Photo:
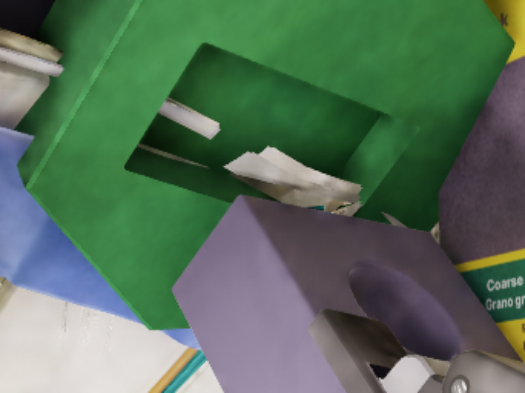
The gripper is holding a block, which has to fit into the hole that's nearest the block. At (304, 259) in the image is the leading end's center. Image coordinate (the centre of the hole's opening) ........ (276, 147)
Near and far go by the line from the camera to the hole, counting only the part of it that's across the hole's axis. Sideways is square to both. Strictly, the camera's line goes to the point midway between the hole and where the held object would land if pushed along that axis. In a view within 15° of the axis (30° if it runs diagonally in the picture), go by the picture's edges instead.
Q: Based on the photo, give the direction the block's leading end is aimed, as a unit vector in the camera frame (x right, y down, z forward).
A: [-0.36, -0.68, 0.64]
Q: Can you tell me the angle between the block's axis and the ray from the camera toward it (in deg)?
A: 55°
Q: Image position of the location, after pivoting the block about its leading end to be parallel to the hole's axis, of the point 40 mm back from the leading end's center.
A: (363, 356)
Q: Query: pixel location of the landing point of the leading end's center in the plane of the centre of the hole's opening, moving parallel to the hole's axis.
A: (281, 221)
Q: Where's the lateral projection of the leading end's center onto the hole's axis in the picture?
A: (301, 185)
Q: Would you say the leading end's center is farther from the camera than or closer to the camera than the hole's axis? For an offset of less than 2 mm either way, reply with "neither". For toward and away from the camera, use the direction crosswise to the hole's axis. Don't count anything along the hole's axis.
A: farther
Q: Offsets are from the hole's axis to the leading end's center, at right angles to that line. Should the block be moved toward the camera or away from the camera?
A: toward the camera
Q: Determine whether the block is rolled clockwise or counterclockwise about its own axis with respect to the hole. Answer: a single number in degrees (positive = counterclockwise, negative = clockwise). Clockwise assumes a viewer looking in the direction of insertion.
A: 2
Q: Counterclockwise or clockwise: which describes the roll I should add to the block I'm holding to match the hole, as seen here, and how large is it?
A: Clockwise, 2°.
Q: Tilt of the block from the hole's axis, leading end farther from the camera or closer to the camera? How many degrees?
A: closer, 8°
